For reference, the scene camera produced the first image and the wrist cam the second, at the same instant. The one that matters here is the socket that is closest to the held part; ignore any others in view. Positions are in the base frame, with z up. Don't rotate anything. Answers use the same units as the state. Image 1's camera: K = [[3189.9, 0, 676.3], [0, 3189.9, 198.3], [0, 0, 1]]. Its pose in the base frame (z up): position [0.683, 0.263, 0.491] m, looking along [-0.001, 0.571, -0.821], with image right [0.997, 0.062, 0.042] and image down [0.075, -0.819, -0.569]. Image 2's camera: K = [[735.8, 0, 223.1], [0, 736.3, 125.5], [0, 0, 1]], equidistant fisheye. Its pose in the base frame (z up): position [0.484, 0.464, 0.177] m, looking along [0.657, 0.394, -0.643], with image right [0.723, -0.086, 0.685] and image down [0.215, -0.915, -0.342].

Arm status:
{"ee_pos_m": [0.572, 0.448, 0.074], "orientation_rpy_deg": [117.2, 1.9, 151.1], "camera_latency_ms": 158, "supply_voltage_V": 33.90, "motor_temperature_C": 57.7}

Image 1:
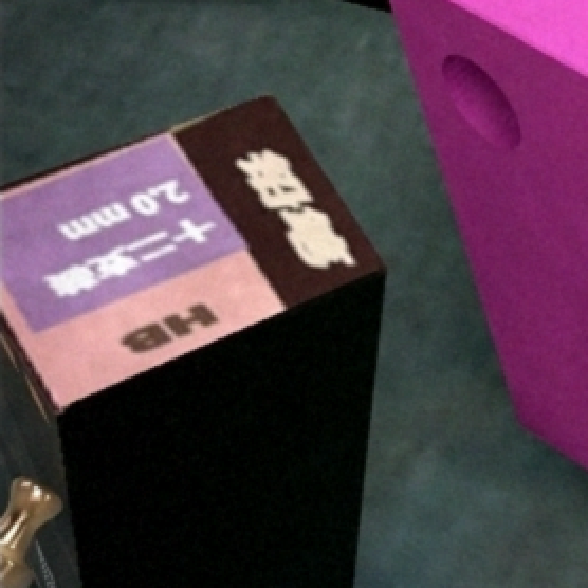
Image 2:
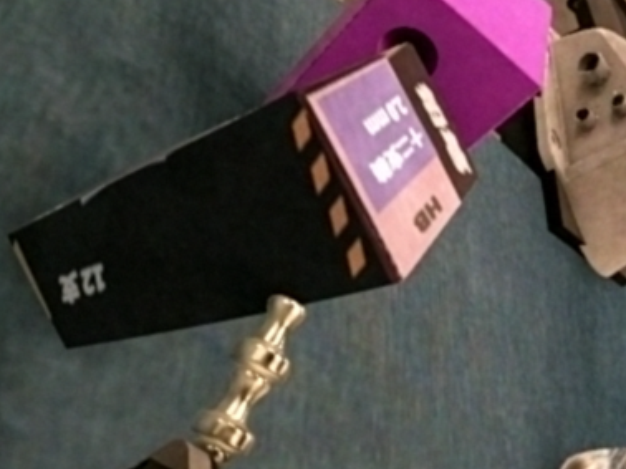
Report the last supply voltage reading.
33.90 V
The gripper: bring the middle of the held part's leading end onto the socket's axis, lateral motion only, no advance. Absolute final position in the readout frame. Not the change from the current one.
[0.569, 0.451, 0.079]
